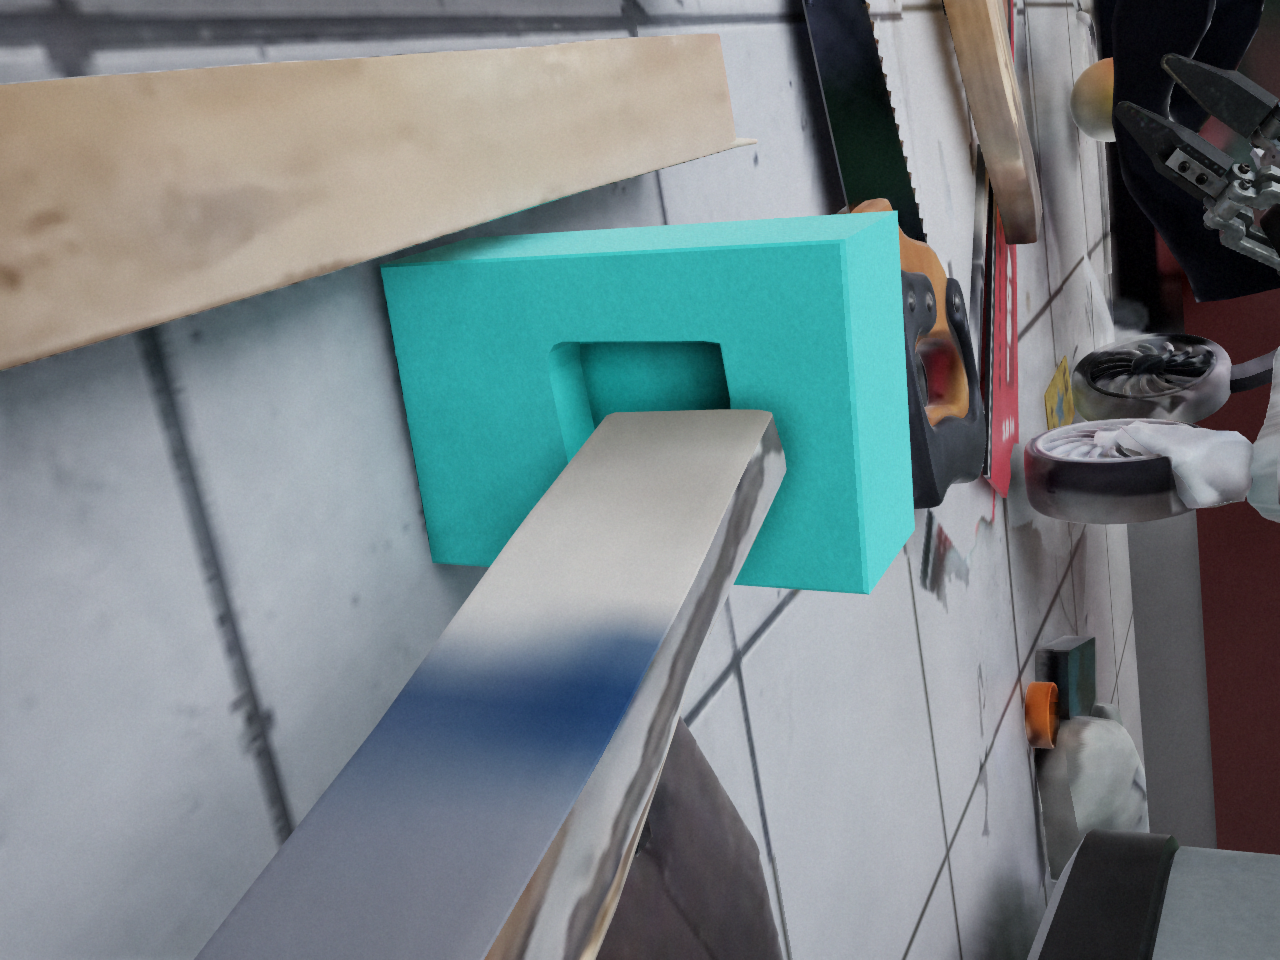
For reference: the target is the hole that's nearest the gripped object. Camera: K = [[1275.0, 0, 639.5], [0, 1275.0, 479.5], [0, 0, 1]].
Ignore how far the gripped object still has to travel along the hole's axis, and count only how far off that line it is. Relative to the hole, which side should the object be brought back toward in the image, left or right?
Left
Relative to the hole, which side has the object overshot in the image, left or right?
Right
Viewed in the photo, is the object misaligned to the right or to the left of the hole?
Right
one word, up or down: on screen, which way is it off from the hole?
down
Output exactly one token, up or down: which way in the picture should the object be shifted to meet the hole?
up
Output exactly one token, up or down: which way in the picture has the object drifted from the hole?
down
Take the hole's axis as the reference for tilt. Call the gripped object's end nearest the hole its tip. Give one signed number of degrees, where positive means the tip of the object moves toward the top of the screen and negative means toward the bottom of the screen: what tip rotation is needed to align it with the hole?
-15
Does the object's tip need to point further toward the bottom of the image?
Yes
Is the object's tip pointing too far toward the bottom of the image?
No
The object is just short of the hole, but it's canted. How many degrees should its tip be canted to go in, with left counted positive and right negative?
-5°
